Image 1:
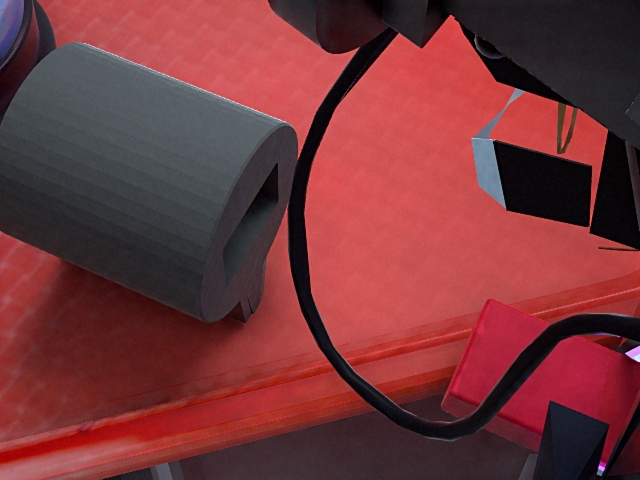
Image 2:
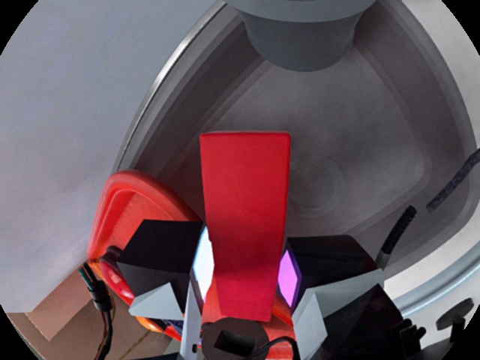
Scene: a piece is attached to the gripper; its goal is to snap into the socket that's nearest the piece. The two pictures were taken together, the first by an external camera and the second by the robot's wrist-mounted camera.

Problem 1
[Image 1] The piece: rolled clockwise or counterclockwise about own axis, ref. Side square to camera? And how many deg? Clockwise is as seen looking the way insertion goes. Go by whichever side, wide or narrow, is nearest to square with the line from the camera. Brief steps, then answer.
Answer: Across its leading end, its midline runs from [443, 401] to [482, 306]
Square to the camera, that would run from [441, 403] to [485, 302]
So it's rolled about 20° clockwise
Answer: clockwise, 20°
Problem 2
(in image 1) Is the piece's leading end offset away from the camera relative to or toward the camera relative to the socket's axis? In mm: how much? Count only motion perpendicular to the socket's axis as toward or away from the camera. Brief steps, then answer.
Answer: Image 1: leading end at [463, 353], socket at [251, 224]
Image 2: leading end at [247, 308], socket at [235, 343]
Let g be the gap along the axis, d the offset away from image 1's camera, and s the offset downward in image 1
s ≈ 8.4 mm
In image 1 it looks 55.4 mm out along the axis: 0.96 g + 0.27 d = 55.4
In image 2 it looks 18.4 mm out along the axis: 0.27 g + 0.96 d + 0.04 s = 18.4
Solving: g = 56.9 mm, d = 2.8 mm
Answer: away, 2.8 mm
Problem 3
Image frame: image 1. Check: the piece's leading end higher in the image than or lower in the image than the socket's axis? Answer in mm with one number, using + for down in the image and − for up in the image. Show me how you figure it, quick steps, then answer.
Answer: Leading end at [463, 353], socket at [251, 224]
Gap along the axis ≈ 56.8 mm
Pushed straight in, it lands at [241, 258]
Its miss has a component of 35.5 px down in the image
Scale that way ≈ 4.24 px/mm
Offset = 35.5 / 4.24 = 8.4 mm
Answer: 8.4
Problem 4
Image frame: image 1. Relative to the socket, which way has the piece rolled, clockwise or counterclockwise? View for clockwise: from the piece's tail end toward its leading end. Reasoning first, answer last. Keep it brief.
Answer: Across its leading end, its midline runs from [443, 401] to [482, 306]
Matched to the socket, that would run from [444, 399] to [481, 308]
So it's rolled about 8° counterclockwise
Answer: counterclockwise
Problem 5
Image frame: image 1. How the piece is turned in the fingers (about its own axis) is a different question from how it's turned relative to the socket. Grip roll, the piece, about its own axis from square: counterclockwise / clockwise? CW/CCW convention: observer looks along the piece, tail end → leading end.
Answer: clockwise
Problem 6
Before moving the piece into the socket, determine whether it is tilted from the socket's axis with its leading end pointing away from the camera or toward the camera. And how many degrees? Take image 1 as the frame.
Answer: toward, 6°
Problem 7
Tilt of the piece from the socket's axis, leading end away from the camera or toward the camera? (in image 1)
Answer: toward
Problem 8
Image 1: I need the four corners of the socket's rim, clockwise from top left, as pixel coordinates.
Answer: [277, 160], [278, 201], [226, 288], [222, 250]
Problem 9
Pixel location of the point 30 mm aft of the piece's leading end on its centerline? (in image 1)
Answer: [587, 407]
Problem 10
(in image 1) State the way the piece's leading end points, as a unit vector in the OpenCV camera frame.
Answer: [-0.91, -0.39, 0.11]
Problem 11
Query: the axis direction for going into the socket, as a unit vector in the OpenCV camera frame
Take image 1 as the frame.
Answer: [-0.90, -0.37, 0.22]
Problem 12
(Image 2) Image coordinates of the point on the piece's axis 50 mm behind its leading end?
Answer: [247, 230]
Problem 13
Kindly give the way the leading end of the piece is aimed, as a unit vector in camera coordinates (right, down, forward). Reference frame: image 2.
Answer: [0.02, 0.95, 0.30]
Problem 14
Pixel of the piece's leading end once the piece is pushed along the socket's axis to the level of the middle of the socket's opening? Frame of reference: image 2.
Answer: [245, 338]
